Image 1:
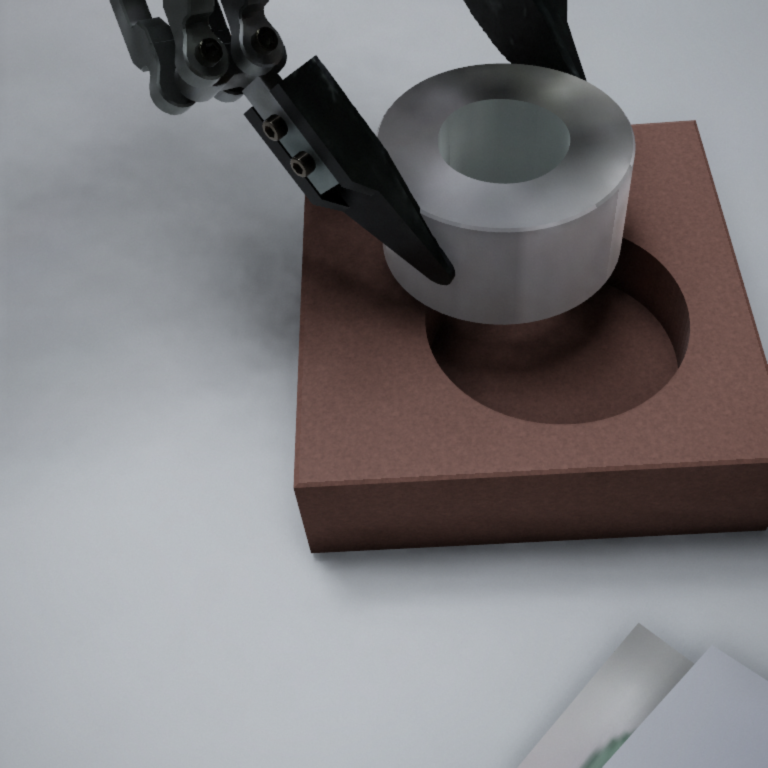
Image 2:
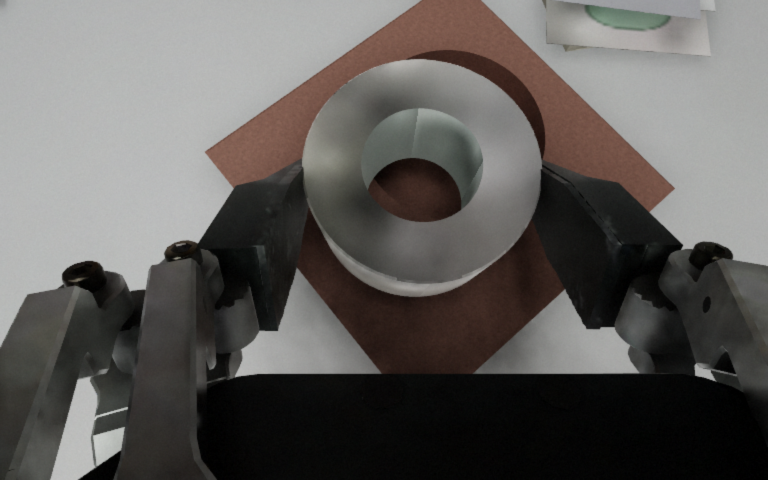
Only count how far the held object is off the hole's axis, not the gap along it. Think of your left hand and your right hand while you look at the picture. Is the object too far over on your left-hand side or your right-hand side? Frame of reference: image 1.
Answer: It's too far over on the left-hand side.

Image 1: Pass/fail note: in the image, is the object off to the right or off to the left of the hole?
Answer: Off to the left

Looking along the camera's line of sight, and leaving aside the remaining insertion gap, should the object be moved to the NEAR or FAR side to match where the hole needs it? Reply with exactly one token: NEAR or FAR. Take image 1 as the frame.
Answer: NEAR
